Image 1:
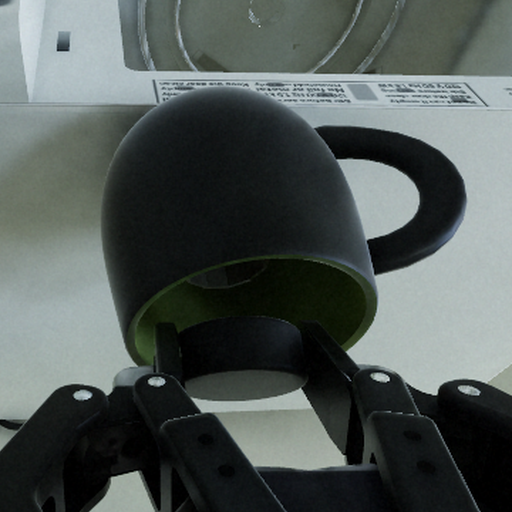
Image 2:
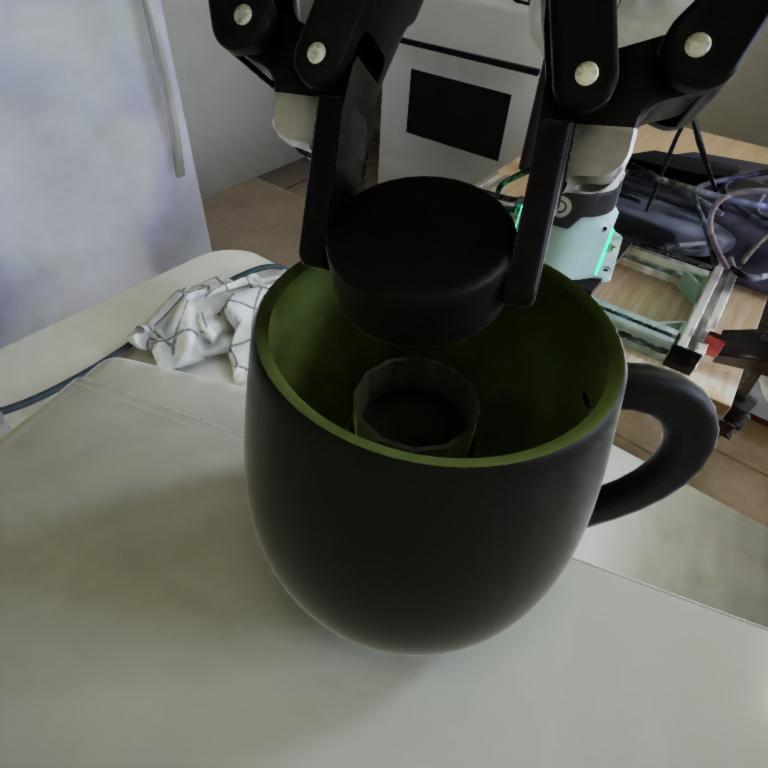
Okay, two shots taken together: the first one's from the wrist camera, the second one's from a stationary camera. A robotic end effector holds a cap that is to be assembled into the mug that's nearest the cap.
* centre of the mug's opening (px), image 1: (248, 334)
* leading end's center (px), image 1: (234, 337)
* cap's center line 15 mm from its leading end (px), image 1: (239, 381)
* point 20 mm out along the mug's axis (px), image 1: (260, 386)
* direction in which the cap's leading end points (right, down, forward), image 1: [0.00, -0.88, 0.47]
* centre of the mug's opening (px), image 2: (437, 322)
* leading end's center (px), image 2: (420, 284)
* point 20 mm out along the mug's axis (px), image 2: (449, 249)
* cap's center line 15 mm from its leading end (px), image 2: (420, 235)
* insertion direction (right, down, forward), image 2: [-0.06, 0.71, 0.70]
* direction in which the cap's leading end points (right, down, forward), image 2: [0.06, 0.58, 0.81]
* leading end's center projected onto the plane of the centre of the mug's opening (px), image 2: (418, 300)
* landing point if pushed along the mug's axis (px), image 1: (232, 325)

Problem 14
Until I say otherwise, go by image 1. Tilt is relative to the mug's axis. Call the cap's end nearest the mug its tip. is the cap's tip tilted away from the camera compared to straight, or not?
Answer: no

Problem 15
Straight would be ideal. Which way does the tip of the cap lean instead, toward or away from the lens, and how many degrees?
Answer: Toward the lens, 10°

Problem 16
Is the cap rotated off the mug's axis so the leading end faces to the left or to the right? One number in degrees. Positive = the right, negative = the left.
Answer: 6

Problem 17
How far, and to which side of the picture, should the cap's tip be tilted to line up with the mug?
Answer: 6° to the left

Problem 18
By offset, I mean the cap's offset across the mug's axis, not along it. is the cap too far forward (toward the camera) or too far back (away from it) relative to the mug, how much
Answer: too far forward, 8.3 mm
